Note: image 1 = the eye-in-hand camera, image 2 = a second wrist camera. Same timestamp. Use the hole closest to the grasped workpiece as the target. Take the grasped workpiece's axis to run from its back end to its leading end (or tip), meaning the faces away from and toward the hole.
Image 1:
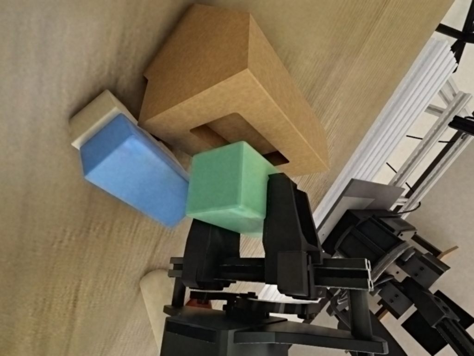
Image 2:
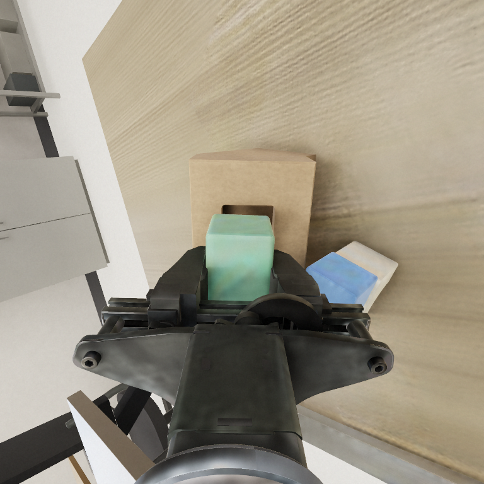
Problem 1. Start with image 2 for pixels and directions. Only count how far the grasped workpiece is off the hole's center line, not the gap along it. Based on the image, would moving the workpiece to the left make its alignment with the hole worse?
Yes
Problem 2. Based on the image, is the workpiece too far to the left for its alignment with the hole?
Yes
